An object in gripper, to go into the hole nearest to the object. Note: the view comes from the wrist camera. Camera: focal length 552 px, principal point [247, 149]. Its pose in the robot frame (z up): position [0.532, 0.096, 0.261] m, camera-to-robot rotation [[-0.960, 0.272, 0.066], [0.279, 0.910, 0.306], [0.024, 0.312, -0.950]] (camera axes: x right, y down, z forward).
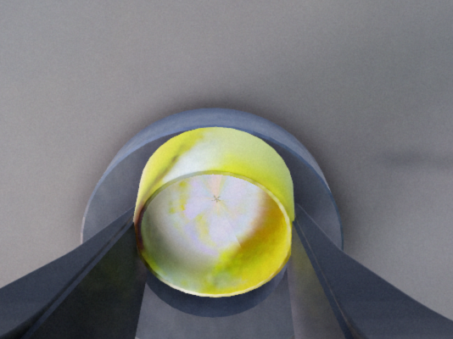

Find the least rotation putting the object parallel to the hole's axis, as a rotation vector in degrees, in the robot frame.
[10, -4, 0]

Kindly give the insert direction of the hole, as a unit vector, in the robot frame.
[0.00, 0.00, -1.00]

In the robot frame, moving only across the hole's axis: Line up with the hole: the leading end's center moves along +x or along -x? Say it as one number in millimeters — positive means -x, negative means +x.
-7.1

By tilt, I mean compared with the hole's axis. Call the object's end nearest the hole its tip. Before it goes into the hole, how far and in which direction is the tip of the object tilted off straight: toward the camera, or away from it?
10.9° toward the camera

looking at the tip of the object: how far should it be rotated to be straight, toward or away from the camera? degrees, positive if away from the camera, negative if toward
+10.9°

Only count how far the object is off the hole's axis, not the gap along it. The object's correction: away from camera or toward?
Away from the camera.

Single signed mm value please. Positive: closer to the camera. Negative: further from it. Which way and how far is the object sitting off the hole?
19.8
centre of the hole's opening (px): [212, 252]
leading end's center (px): [217, 193]
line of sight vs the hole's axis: 28.9 deg
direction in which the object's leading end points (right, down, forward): [-0.01, -0.49, 0.87]
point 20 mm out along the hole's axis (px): [209, 293]
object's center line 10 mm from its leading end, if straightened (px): [215, 209]
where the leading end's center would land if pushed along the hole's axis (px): [217, 185]
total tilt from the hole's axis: 10.9 deg
